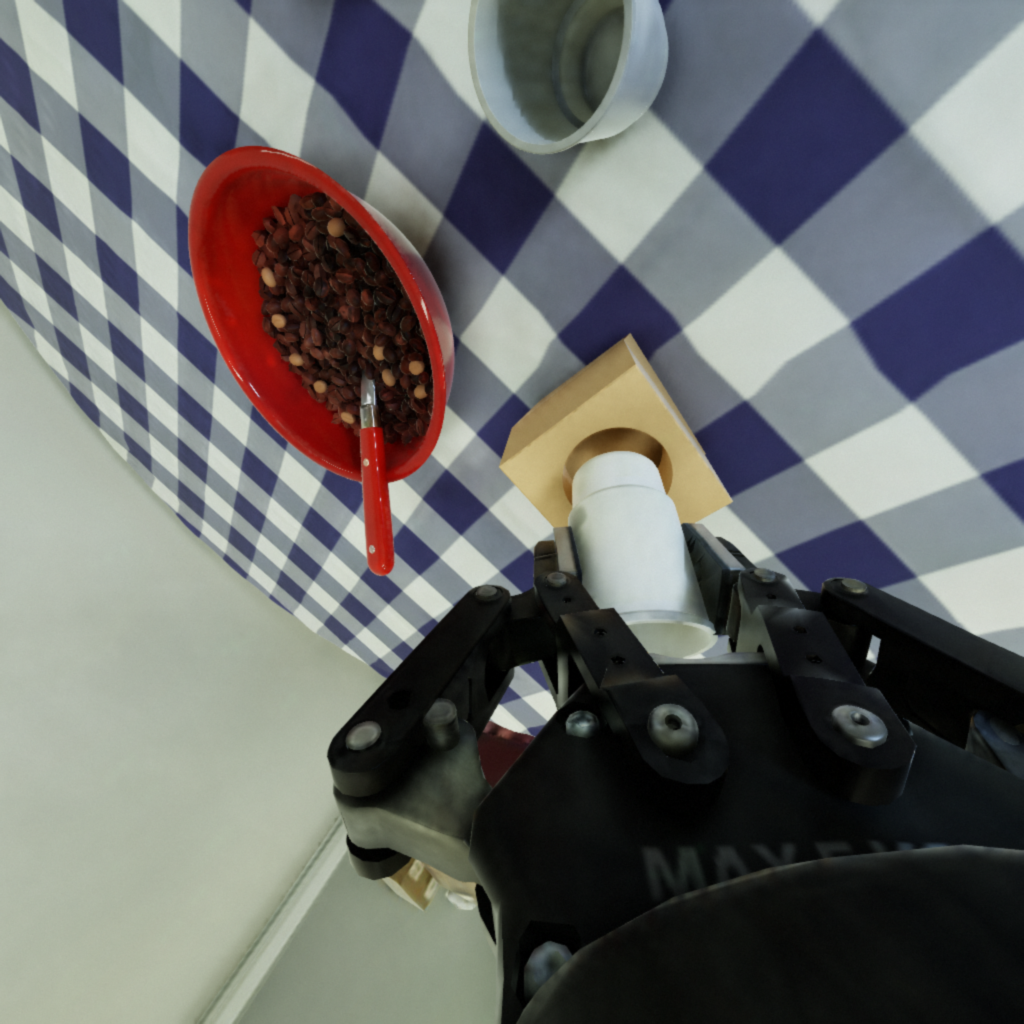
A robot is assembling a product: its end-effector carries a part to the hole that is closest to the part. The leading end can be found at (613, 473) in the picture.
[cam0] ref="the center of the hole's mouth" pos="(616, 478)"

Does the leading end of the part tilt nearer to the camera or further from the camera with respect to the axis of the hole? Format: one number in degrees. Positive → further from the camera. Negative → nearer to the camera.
-26
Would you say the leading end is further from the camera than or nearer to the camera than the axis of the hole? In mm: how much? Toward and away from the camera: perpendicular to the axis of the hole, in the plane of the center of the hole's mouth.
nearer, 5.8 mm
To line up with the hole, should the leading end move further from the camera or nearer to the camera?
further
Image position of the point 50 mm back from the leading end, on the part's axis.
(632, 590)
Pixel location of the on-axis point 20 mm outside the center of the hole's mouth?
(620, 502)
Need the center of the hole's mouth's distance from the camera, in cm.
19.5 cm
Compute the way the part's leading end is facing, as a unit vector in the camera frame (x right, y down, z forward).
[0.00, -0.83, 0.56]
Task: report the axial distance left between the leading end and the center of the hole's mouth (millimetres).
6.4 mm
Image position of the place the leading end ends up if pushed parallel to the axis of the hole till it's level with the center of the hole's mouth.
(612, 466)
